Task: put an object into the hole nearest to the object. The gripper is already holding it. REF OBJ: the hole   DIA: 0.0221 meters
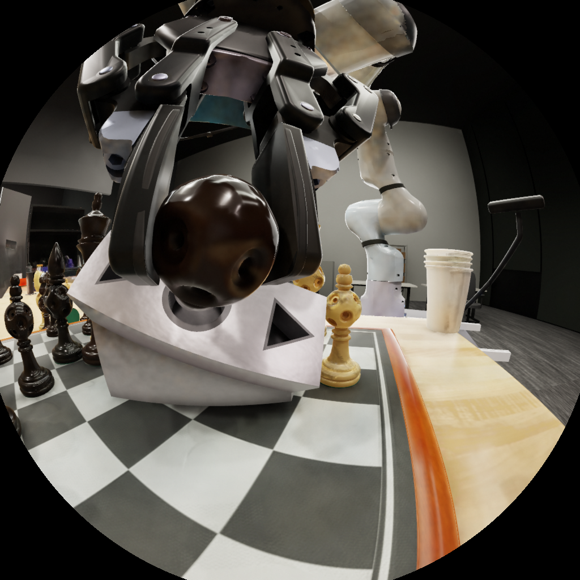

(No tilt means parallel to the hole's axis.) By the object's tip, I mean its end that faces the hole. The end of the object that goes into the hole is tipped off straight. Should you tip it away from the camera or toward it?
toward

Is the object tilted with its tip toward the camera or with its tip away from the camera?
It's tilted 10° with its tip away from the camera.

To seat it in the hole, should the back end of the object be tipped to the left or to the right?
left

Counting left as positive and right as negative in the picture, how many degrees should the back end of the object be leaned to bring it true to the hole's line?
6°

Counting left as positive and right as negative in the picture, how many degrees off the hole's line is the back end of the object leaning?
-6°

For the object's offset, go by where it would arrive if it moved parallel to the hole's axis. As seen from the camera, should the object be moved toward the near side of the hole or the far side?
far
